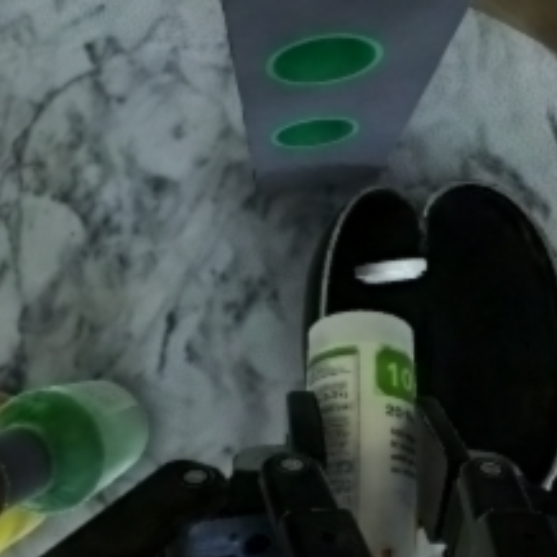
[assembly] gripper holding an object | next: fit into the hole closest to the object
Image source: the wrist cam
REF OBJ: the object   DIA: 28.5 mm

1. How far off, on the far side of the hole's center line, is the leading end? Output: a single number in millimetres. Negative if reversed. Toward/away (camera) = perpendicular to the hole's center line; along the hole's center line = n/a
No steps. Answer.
0.5
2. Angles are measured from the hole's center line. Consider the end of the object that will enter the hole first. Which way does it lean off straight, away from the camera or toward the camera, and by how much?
Away from the camera, 26°
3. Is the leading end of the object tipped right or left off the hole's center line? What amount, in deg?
right, 6°
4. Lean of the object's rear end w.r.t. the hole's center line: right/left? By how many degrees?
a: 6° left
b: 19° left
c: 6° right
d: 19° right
a
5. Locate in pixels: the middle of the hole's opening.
(324, 61)
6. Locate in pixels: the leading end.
(360, 335)
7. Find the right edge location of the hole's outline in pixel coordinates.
(376, 53)
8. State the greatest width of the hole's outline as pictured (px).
104 px
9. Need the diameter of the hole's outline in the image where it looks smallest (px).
42 px
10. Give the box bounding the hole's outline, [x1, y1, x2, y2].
[272, 37, 375, 82]
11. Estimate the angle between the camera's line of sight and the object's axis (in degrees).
63°
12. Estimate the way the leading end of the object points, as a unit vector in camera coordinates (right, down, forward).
[0.07, -0.91, 0.40]
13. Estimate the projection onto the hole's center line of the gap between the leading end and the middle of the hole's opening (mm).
79.6 mm
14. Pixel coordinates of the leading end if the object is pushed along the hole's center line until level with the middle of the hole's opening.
(316, 63)
